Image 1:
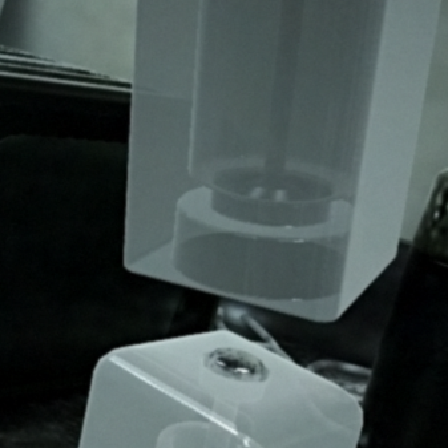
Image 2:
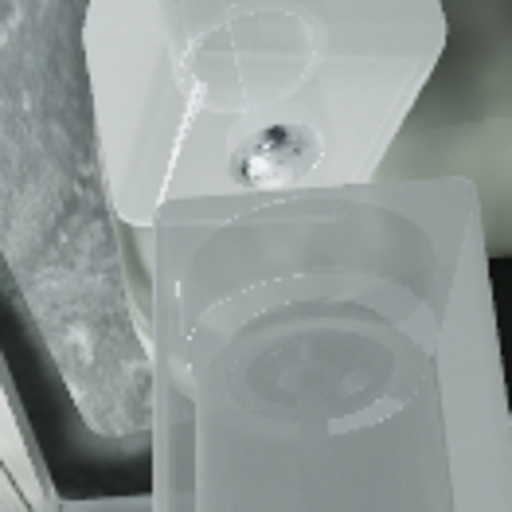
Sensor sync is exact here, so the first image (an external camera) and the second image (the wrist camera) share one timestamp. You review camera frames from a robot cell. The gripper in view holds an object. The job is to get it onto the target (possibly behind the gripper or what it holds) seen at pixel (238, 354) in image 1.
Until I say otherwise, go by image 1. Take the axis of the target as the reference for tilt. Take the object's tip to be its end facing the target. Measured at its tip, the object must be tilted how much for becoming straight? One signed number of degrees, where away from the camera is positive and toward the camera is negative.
-7°
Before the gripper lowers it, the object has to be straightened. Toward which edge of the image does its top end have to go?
Right
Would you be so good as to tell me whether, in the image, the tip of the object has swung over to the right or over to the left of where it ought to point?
It has swung 7° over to the right.
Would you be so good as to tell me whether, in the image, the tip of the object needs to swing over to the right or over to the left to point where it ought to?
It needs to swing 7° over to the left.
